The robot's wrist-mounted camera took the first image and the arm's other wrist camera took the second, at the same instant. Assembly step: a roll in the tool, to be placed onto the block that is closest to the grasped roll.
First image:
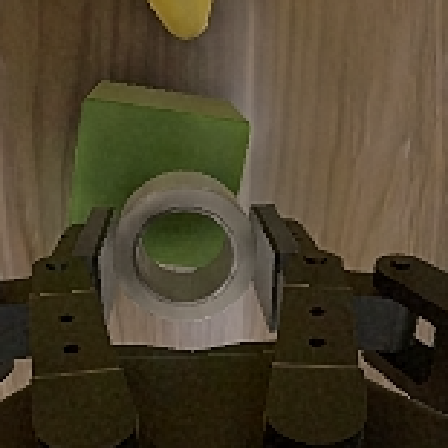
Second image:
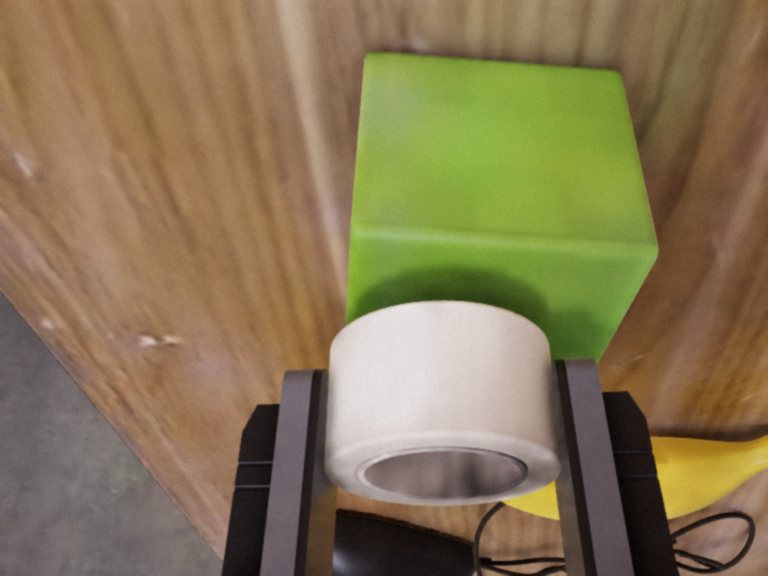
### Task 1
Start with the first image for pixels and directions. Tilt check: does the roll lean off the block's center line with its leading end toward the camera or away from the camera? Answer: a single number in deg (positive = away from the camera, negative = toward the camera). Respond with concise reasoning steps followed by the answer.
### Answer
If it were straight, the roll would be seen about 23° from end-on
It's seen about 17° from end-on
Its tail end leans 23 - 17 = 6° toward the camera, so its leading end points away from the camera
So: 6
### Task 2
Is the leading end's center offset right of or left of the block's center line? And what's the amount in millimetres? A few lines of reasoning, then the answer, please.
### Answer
Leading end at [182, 232], block at [155, 190]
Gap along the axis ≈ 11.9 mm
Pushed straight on, it lands at [181, 219]
Its miss has a component of 24.1 px right
Scale that way ≈ 3.05 px/mm
Offset = 24.1 / 3.05 = 7.9 mm
So: Right, 7.9 mm
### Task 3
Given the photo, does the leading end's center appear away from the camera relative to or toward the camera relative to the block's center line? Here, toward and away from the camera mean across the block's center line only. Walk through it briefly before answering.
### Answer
The first image: leading end at [182, 232], block at [155, 190]
The second image: leading end at [438, 352], block at [481, 327]
Let g be the gap along the axis, d the offset away from the first image's camera, and s the offset to the right in the first image
s ≈ 7.9 mm
In the first image it looks 13.1 mm out along the axis: 0.31 g + 0.95 d - 0.07 s = 13.1
In the second image it looks 4.3 mm out along the axis: 0.84 g - 0.55 d + 0.01 s = 4.3
Solving: g = 11.9 mm, d = 10.5 mm
So: Away
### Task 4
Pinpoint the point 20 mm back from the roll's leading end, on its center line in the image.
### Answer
[184, 253]
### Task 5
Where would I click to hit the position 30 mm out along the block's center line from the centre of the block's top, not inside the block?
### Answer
[155, 224]
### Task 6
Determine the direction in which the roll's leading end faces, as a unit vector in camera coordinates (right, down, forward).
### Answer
[-0.04, -0.05, 1.00]
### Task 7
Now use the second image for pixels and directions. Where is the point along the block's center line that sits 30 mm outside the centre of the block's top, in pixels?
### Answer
[487, 467]
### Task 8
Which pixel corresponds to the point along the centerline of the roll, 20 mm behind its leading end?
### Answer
[441, 458]
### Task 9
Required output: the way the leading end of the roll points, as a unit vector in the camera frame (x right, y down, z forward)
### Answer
[0.01, -0.86, 0.50]
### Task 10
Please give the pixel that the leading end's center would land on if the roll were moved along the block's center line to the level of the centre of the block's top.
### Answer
[438, 299]
